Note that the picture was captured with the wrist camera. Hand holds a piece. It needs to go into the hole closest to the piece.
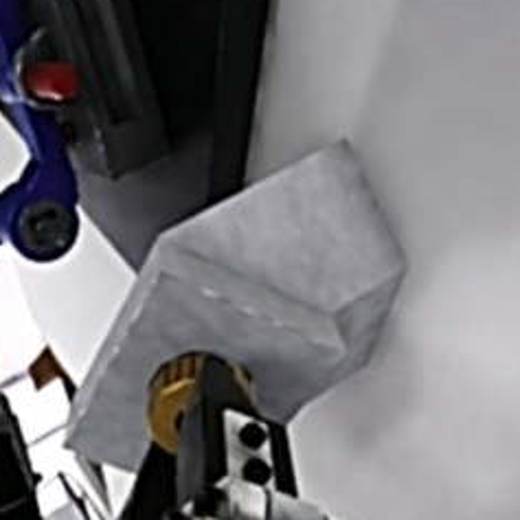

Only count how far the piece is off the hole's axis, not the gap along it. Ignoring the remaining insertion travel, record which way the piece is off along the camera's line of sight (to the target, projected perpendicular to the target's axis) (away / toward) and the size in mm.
Toward, 14 mm
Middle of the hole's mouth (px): (201, 395)
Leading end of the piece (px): (201, 396)
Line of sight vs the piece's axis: 37.5 deg
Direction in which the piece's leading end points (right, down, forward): [0.08, -0.58, 0.81]
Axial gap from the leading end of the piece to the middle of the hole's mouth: 18 mm
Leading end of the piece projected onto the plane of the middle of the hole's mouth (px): (198, 358)
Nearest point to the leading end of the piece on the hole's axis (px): (204, 433)
